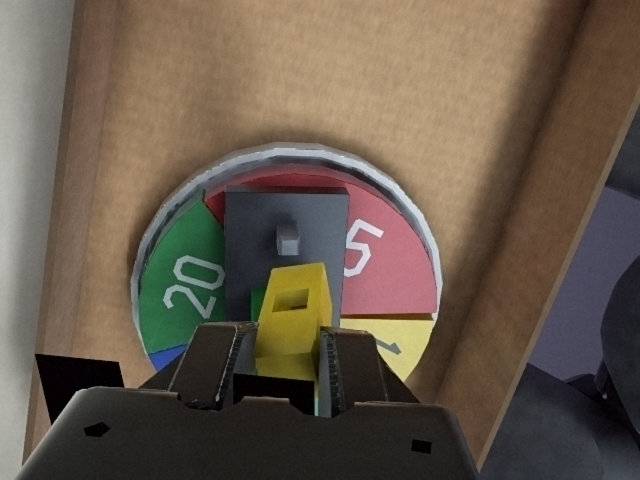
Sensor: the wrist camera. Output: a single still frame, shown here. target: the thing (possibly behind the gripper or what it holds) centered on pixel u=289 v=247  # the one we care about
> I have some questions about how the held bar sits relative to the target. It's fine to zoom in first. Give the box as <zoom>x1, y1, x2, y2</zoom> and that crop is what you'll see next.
<zoom>220, 220, 400, 400</zoom>
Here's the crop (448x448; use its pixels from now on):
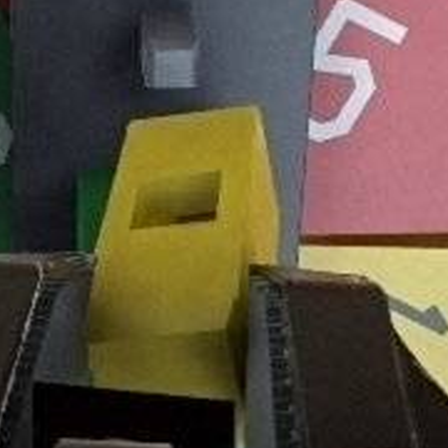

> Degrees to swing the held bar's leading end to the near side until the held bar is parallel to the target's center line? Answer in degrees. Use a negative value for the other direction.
-1

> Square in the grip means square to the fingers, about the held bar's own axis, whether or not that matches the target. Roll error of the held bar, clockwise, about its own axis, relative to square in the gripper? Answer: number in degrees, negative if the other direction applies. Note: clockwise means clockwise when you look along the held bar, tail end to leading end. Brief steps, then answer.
Across its leading end, its midline runs from [142, 176] to [269, 161]
Square in the fingers, that would run from [140, 163] to [269, 174]
So it's rolled about 13° counterclockwise
Final answer: -13

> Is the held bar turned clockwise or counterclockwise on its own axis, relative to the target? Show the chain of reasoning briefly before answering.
Across its leading end, its midline runs from [142, 176] to [269, 161]
Matched to the target, that would run from [140, 164] to [270, 173]
So it's rolled about 13° counterclockwise
Final answer: counterclockwise

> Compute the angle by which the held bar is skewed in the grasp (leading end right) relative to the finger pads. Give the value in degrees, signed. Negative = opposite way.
3

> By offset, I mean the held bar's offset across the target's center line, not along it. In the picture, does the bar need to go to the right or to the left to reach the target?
It needs to go to the left.

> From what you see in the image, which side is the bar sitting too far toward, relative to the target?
The right

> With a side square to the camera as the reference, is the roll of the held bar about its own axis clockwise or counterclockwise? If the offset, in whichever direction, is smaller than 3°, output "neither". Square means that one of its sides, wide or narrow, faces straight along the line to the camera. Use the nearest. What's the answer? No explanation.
counterclockwise

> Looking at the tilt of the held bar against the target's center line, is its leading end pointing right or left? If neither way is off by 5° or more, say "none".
right

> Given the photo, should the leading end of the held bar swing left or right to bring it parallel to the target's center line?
left

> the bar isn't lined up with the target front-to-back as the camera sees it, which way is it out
back, away from the camera

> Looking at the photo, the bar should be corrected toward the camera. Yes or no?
Yes

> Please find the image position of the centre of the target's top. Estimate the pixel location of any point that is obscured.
[172, 69]

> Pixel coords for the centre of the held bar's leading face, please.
[205, 168]

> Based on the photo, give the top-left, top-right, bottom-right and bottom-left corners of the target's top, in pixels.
[150, 47], [197, 47], [195, 90], [148, 90]

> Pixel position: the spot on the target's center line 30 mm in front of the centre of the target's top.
[193, 177]

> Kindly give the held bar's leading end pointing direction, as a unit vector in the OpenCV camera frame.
[0.05, -0.42, 0.91]

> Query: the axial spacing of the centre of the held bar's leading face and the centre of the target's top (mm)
26.5 mm

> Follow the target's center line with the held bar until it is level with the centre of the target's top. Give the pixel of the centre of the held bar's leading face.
[185, 75]

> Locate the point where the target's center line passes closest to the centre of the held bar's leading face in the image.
[191, 162]
